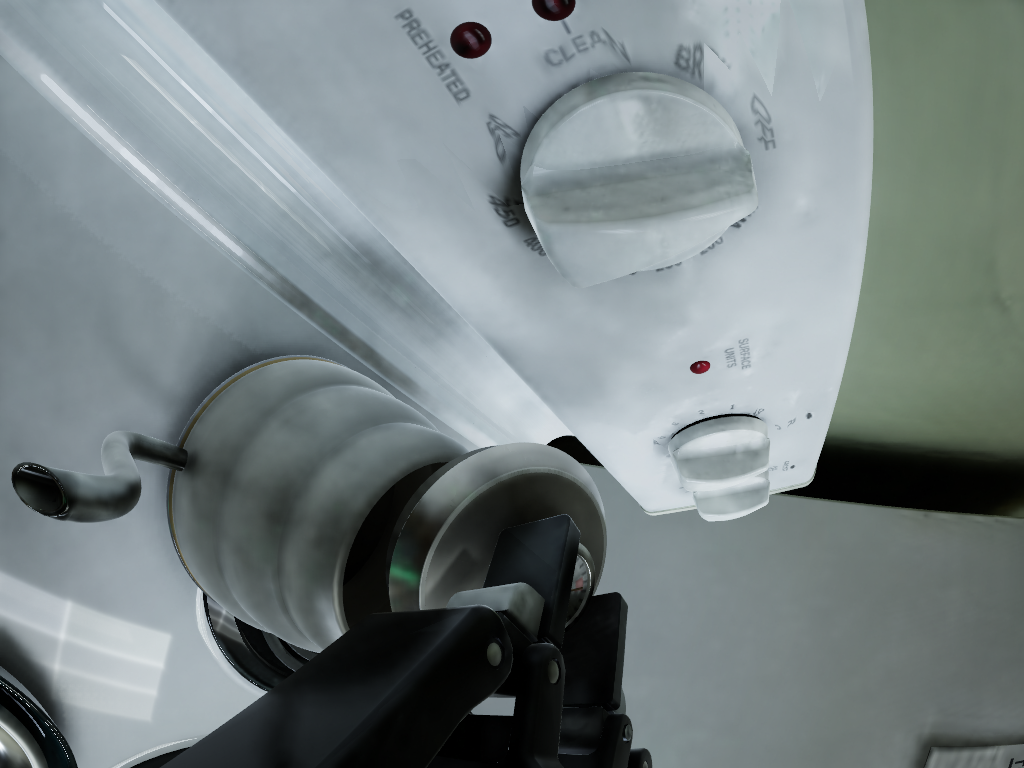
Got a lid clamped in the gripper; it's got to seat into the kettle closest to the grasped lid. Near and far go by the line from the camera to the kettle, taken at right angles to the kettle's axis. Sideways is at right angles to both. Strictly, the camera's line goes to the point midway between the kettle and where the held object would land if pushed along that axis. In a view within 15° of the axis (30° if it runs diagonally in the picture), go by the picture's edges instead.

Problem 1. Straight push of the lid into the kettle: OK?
Not yet. Swing the lid's rear end 10.0° up in the image and 19.6° farther from the camera, pivoting on its leading end. Shift the lid 11.9 mm down in the image and 1.8 mm closer to the camera. Then push it straight in.

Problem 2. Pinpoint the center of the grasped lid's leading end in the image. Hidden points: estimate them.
(495, 556)

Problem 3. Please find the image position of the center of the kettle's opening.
(431, 566)

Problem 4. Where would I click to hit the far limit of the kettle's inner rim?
(486, 585)

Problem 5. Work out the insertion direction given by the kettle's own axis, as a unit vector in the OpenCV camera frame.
[-0.82, -0.08, 0.57]

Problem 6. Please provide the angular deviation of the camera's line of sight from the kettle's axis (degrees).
51.2

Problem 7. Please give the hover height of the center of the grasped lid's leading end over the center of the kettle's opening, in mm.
22.7

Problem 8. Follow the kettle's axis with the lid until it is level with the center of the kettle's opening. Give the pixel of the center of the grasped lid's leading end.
(446, 538)
